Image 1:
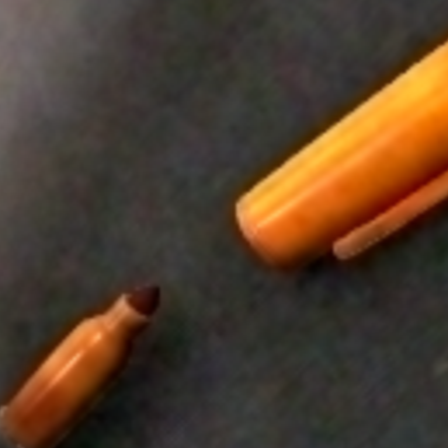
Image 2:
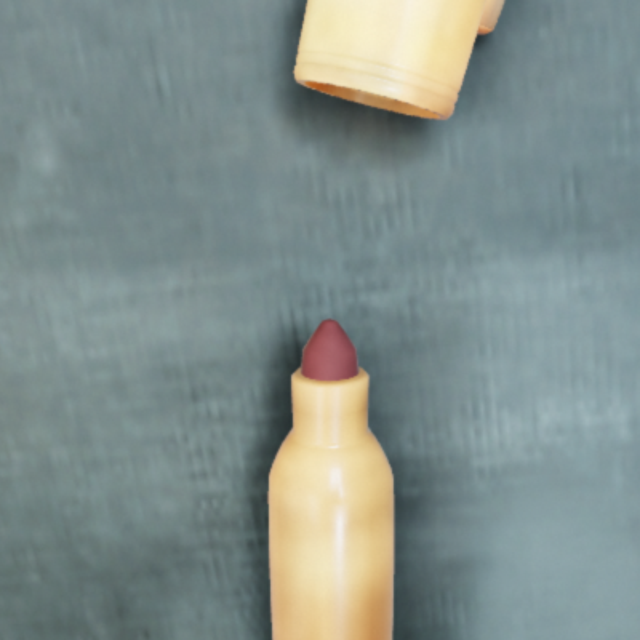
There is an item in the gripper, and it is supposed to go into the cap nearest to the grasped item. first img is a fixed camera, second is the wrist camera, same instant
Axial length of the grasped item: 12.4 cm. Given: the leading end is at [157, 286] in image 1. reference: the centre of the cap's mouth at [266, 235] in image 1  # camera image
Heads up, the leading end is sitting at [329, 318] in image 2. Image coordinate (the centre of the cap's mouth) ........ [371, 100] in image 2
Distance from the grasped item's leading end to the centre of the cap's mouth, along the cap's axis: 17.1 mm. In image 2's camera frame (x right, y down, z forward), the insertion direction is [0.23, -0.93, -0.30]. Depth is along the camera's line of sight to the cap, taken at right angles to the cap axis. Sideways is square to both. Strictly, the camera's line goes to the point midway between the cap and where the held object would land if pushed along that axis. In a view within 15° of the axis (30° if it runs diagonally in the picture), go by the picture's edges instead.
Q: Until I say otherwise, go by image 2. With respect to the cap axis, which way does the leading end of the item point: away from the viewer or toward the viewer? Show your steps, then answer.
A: If it were straight, the item would be seen about 100° from end-on
It's seen about 104° from end-on
Its rear end leans 104 - 100 = 4° away from the viewer, so its leading end points toward the viewer
Answer: toward
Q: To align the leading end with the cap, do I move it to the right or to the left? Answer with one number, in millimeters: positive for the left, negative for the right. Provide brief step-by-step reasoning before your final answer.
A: Leading end at [329, 318], cap at [371, 100]
Gap along the axis ≈ 17.1 mm
Pushed straight in, it lands at [384, 97]
Its miss has a component of 11.9 px to the right
Scale that way ≈ 12.91 px/mm
Offset = 11.9 / 12.91 = 0.9 mm
Answer: 0.9
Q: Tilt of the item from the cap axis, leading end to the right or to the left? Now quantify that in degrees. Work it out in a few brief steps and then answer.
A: Leading end at [329, 318]
30 mm back along its center line: [332, 628]
If it were straight, that would be at [251, 630]
The difference has a component of 78.8 px to the right
At about 10.69 px/mm, that's 78.8 / 10.69 = 7.4 mm
Its rear end leans asin(7.4 / 30) = 14° that way, so its leading end points to the left
Answer: left, 14°
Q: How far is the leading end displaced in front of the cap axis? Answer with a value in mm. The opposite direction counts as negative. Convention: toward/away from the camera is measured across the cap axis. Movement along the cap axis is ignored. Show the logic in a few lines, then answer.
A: Image 2: leading end at [329, 318], cap at [371, 100]
Image 1: leading end at [157, 286], cap at [266, 235]
Let g be the gap along the axis, d the offset away from image 2's camera, and s the offset to the right in image 2
s ≈ 0.9 mm
In image 2 it looks 16.7 mm out along the axis: 1.0 g + 0.08 d = 16.7
In image 1 it looks -3.2 mm across the axis (down is positive): 0.8 d + 0.61 s = -3.2
Solving: g = 17.1 mm, d = -4.7 mm
Answer: 4.7
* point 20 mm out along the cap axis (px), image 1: [166, 305]
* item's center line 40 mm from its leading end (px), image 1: [17, 441]
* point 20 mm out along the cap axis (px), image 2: [313, 337]
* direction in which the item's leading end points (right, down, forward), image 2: [-0.02, -0.94, -0.35]
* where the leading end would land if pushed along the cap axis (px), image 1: [244, 223]
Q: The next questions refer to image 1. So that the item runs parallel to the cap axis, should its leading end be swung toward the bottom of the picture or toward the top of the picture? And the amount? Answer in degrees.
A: down, 11°
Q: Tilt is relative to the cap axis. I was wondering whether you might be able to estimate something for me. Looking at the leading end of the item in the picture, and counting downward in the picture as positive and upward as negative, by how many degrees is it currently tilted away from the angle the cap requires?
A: -11°
